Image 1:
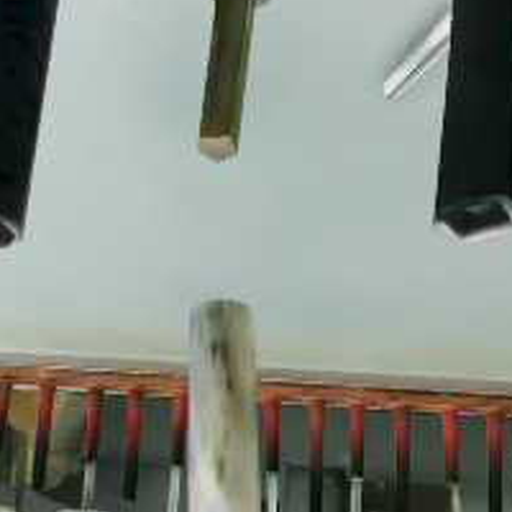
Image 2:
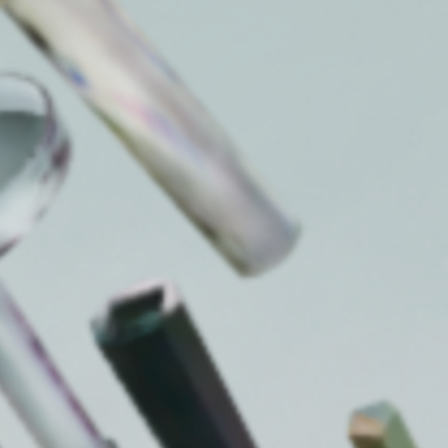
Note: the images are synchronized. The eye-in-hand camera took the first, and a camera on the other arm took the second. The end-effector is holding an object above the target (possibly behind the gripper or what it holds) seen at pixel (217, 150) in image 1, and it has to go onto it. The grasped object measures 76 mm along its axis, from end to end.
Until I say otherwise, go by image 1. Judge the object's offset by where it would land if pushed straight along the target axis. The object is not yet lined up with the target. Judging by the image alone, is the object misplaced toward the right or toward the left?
Toward the right

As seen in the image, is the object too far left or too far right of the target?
Too far right

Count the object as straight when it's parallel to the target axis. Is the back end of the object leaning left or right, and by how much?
Right, 5°

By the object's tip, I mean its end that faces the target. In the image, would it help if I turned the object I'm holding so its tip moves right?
Yes

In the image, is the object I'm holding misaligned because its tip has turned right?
No

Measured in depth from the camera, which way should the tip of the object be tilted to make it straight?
Toward the camera

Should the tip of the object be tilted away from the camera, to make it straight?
No
